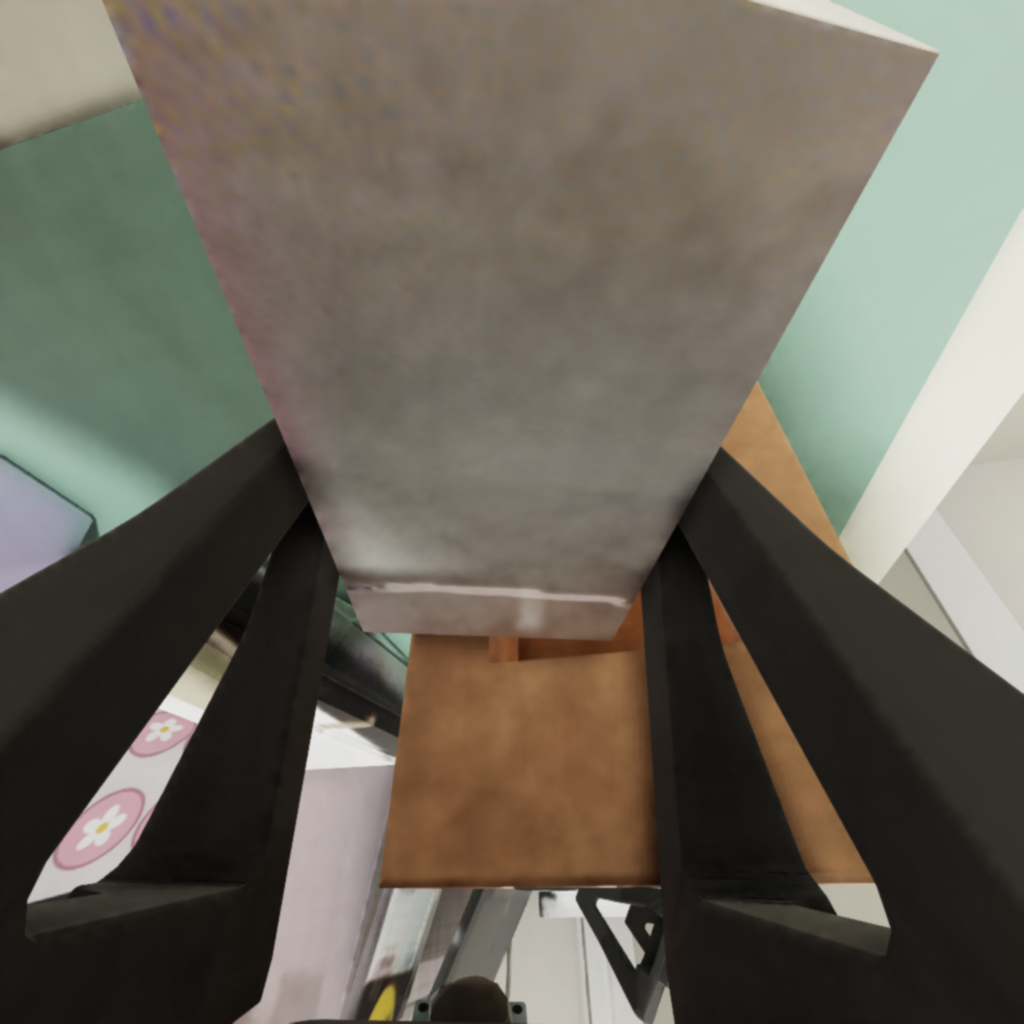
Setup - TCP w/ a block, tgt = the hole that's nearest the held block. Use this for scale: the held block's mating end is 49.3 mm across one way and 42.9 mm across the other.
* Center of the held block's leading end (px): [493, 544]
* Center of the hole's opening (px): [599, 558]
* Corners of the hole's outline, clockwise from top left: [492, 499], [693, 469], [748, 640], [488, 663]
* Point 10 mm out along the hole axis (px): [596, 532]
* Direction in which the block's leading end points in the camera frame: [-0.03, 0.60, 0.80]
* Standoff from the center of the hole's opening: 7.3 mm
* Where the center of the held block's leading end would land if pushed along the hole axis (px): [500, 562]
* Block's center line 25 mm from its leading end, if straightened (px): [459, 469]

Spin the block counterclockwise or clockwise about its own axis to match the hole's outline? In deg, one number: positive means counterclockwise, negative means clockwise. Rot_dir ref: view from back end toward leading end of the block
2

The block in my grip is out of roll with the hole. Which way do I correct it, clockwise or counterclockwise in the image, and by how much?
Counterclockwise, by 2°.

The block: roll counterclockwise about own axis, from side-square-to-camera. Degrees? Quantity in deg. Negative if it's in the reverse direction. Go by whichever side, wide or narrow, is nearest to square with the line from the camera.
-2

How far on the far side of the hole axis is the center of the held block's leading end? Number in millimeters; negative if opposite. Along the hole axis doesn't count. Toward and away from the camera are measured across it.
6.4

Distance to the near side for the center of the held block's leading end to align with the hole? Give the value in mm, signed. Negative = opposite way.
6.4

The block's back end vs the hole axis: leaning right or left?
Right

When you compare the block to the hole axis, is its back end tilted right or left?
Right

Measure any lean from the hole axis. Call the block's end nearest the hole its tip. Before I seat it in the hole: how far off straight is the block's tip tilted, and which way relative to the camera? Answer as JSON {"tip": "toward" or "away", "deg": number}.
{"tip": "away", "deg": 4}

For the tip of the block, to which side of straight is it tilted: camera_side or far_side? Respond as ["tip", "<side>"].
["tip", "far_side"]
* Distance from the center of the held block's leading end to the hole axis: 22.8 mm
